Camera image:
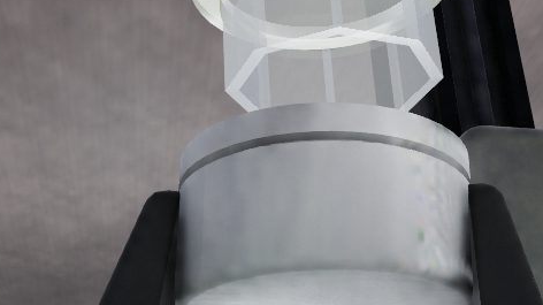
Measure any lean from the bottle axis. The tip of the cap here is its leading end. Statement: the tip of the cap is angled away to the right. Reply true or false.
true

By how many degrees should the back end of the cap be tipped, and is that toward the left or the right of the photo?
4°, toward the right.

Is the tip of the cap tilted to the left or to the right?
The tip is tilted to the right.

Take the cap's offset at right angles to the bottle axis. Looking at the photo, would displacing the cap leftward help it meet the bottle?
No

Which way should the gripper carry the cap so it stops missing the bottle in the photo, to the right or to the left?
It should carry it to the right.

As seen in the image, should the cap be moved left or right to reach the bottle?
Right
